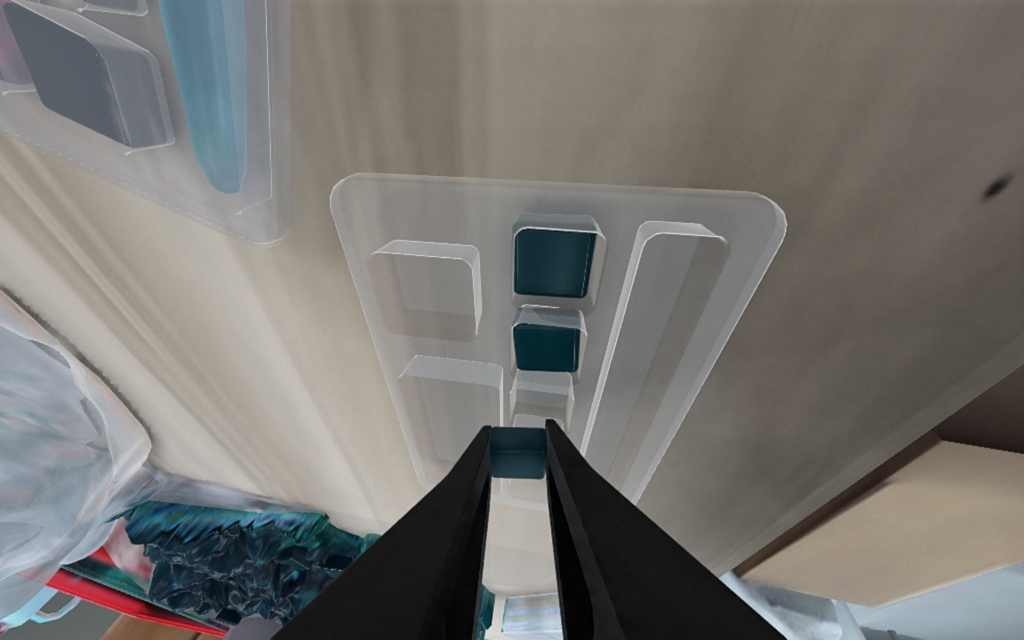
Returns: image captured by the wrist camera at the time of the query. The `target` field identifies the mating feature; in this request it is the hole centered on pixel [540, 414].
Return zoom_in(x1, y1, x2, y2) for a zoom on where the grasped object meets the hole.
zoom_in(380, 300, 580, 500)
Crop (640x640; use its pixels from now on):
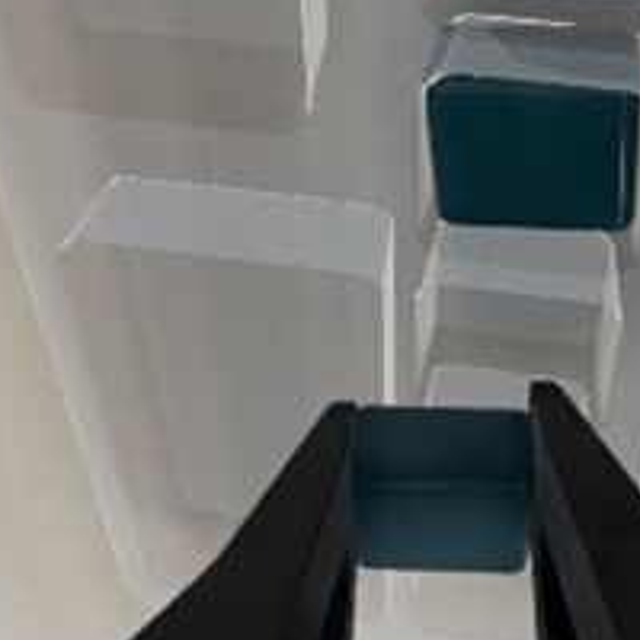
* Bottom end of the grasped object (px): (442, 449)
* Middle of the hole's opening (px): (512, 365)
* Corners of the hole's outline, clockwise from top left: (414, 282), (628, 309), (599, 440), (411, 414)
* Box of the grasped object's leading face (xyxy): [351, 395, 535, 498]
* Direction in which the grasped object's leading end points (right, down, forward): [0.03, -0.60, 0.80]
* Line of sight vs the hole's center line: 53°
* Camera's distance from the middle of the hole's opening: 11.5 cm
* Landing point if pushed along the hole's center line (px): (446, 422)
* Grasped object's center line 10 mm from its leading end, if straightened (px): (430, 532)
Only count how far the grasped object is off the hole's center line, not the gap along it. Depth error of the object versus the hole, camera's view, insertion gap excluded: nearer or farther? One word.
farther
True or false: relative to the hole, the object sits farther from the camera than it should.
True
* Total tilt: 7°
